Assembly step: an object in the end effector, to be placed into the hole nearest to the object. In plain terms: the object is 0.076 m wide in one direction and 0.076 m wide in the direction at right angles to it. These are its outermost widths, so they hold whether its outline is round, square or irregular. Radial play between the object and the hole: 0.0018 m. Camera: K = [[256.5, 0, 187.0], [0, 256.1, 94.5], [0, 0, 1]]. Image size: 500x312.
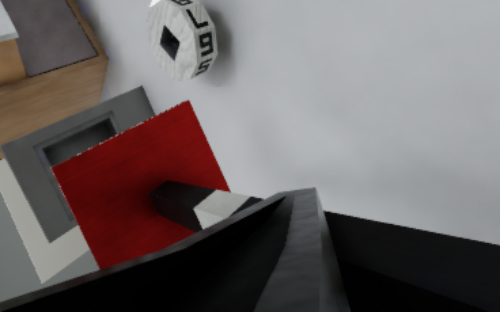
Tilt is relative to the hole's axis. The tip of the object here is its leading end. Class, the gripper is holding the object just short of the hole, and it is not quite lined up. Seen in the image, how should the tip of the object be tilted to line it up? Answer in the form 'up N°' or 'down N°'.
up 4°
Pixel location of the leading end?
(156, 194)
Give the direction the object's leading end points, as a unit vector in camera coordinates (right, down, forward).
[-0.50, 0.19, 0.84]
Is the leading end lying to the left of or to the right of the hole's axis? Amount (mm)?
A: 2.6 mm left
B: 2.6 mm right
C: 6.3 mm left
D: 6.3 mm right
C
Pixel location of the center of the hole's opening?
(92, 162)
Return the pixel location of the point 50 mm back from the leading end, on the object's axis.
(212, 213)
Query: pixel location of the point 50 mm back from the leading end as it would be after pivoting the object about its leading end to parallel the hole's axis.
(214, 222)
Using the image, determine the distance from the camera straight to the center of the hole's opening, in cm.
33.4 cm
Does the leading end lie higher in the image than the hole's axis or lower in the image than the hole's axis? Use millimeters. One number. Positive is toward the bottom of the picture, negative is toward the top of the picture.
-2.2
